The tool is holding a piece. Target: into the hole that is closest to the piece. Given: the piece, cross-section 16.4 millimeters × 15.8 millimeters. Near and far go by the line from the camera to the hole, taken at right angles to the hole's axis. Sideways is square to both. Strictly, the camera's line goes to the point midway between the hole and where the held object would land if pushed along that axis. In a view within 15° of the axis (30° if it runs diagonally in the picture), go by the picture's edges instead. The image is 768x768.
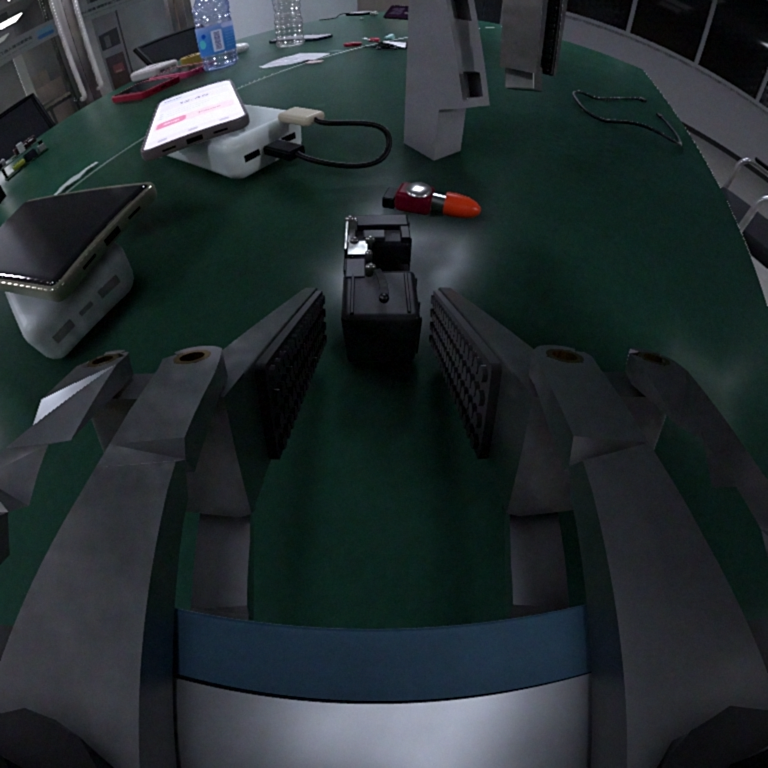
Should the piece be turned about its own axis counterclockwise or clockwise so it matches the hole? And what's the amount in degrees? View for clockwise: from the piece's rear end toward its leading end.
5° counterclockwise
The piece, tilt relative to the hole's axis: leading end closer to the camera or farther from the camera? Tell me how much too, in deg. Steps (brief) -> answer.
Leading end at (510, 76)
10 mm back along its center line: (526, 77)
If it were straight, that would be at (525, 76)
The difference has a component of 0.6 px farther from the camera
At about 0.79 px/mm, that's 0.6 / 0.79 = 0.8 mm
Its rear end leans asin(0.8 / 10) = 5° that way, so its leading end points closer to the camera
Answer: 5° closer
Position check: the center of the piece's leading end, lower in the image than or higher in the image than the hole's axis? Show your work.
Leading end at (510, 76), hole at (473, 84)
Gap along the axis ≈ 30.0 mm
Pushed straight in, it lands at (468, 79)
Its miss has a component of 5.7 px up in the image
Scale that way ≈ 1.47 px/mm
Offset = 5.7 / 1.47 = 3.9 mm
Answer: higher
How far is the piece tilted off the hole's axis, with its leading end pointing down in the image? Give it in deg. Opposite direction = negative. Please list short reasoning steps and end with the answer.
Leading end at (510, 76)
10 mm back along its center line: (526, 77)
If it were straight, that would be at (525, 76)
The difference has a component of 1.0 px down in the image
At about 1.63 px/mm, that's 1.0 / 1.63 = 0.6 mm
Its rear end leans asin(0.6 / 10) = 3° that way, so its leading end points up in the image
Answer: -3
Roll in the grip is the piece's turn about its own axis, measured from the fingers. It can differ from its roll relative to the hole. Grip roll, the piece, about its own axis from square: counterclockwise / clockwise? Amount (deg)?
5° clockwise
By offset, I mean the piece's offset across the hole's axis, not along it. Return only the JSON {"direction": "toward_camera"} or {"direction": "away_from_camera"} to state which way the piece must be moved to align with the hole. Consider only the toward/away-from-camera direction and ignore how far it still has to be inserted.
{"direction": "away_from_camera"}
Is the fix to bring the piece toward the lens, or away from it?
Away from the lens, 5.1 mm.
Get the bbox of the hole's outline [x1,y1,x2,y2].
[462, 71, 483, 98]
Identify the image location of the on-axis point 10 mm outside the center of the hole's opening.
(486, 83)
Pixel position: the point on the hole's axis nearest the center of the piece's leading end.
(515, 82)
